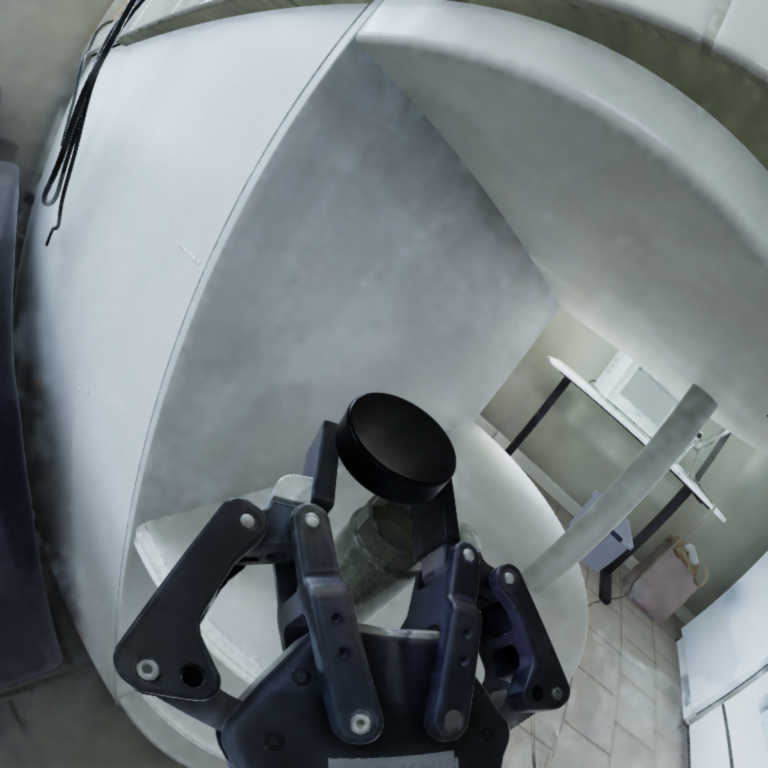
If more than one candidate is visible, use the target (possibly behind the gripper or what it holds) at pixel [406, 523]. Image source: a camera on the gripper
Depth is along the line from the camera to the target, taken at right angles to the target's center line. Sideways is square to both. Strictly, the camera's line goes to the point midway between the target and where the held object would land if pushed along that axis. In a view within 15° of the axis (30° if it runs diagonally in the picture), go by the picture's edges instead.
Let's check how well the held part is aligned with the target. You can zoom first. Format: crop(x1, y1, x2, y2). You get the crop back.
crop(180, 330, 500, 650)
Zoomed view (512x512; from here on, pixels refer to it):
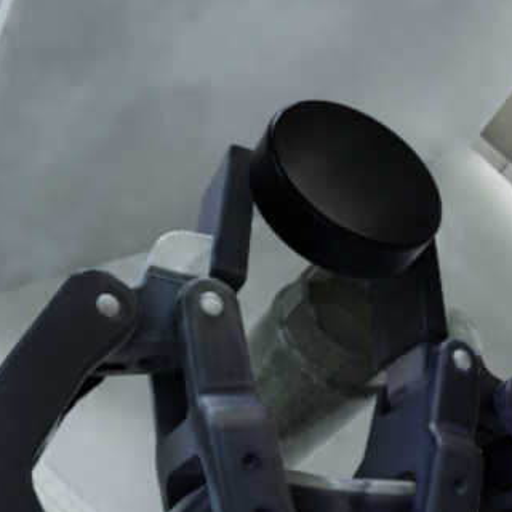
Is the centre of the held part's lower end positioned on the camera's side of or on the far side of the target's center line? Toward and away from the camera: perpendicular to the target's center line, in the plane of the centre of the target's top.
camera's side
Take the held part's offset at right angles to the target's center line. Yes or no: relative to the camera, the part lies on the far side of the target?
No
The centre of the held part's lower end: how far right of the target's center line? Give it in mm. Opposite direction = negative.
-23
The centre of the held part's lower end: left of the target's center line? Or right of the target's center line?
left
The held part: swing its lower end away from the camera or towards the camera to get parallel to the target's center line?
towards
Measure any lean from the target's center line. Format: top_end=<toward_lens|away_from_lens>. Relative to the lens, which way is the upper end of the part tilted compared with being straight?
top_end=toward_lens
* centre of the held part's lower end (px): (336, 200)
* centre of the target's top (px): (362, 310)
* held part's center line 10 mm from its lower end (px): (357, 172)
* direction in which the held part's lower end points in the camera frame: [-0.46, 0.74, 0.49]
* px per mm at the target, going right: 3.5
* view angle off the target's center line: 56°
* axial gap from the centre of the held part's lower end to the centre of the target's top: 31 mm
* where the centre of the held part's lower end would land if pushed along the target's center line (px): (273, 283)
